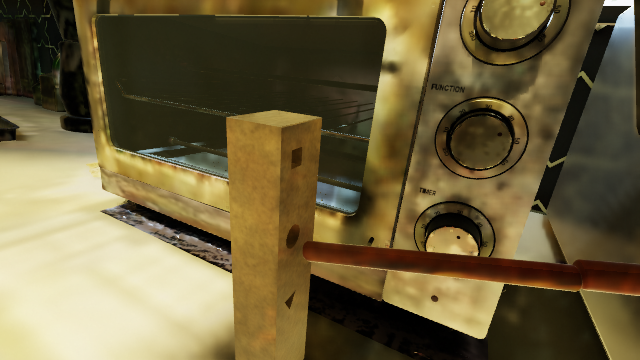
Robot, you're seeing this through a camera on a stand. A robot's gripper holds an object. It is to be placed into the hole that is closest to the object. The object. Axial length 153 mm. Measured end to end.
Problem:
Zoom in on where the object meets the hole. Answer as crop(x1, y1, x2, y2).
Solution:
crop(240, 190, 380, 330)
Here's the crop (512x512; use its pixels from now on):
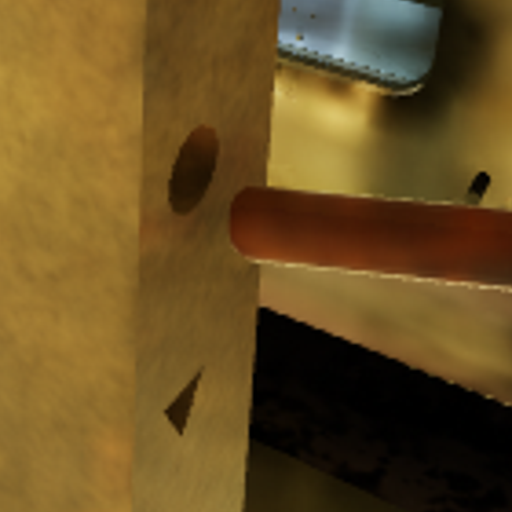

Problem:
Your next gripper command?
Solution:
Swing the object's rear end 13.5° down in the image and 2.7° towards the camera, pivoting on its leading end. Move the object 4.1 mm up in the image. Then guide it straight in.

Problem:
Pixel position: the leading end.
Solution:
[237, 220]

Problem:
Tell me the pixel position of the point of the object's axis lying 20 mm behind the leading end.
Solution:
[394, 235]

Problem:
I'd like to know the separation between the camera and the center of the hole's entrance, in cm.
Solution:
14.4 cm

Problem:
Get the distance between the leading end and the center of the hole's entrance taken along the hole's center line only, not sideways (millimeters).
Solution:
8.3

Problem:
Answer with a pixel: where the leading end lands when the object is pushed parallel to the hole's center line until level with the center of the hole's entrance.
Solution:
[181, 199]

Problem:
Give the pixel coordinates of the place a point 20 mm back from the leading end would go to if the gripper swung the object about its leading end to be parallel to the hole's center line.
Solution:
[384, 274]

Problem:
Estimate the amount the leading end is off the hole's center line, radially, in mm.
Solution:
4.2
